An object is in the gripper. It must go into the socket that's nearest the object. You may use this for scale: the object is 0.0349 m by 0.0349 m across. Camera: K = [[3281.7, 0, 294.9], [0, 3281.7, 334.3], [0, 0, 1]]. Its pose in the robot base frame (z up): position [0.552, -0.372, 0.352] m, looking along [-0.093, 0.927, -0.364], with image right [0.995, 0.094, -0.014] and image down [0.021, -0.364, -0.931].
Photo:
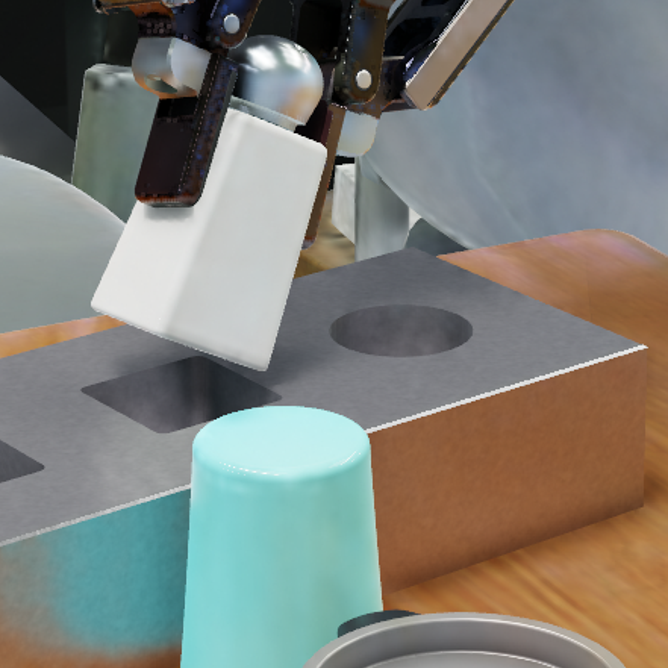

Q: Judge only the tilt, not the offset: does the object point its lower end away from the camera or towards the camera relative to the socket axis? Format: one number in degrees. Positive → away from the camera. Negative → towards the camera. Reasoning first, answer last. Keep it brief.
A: If it were straight, the object would be seen about 69° from end-on
It's seen about 89° from end-on
Its upper end leans 89 - 69 = 20° away from the camera, so its lower end points towards the camera
Answer: -20
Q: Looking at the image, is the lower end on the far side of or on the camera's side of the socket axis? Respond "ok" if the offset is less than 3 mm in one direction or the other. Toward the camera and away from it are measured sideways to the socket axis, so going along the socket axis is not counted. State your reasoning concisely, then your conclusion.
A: Lower end at (176, 340), socket at (181, 393)
Gap along the axis ≈ 10.9 mm
Pushed straight in, it lands at (178, 381)
Its miss has a component of 12.5 px away from the camera
Scale that way ≈ 1.53 px/mm
Offset = 12.5 / 1.53 = 8.2 mm
Answer: far side
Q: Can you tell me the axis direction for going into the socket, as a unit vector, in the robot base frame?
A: [0.00, 0.00, -1.00]
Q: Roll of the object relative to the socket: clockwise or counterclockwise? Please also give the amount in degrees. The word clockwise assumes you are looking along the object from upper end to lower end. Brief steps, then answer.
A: Across its lower end, its midline runs from (120, 321) to (231, 359)
Matched to the socket, that would run from (123, 322) to (228, 358)
So it's rolled about 4° clockwise
Answer: clockwise, 4°
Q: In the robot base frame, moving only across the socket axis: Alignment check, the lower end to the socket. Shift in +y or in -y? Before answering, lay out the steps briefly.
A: Move right ≈ 0.7 mm, along [0.99, 0.14, 0.00]
Move away from the camera ≈ -8.2 mm, along [-0.14, 0.99, 0.00]
y: 0.7 × 0.14 + -8.2 × 0.99 = -8.0 mm
Answer: -y
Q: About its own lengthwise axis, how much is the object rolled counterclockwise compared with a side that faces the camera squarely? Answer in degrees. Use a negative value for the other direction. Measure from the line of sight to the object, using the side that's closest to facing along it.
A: 34
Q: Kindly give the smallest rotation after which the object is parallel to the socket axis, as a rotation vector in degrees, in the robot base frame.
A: [22, -19, 0]
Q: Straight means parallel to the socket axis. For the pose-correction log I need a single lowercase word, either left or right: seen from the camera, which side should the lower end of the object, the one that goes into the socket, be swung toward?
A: right
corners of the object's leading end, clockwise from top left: (85, 306), (195, 344), (269, 374), (157, 336)
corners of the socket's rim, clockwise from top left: (76, 389), (199, 354), (286, 398), (161, 435)
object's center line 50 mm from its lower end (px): (246, 150)
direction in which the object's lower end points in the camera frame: [-0.34, 0.94, 0.01]
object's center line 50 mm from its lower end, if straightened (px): (171, 147)
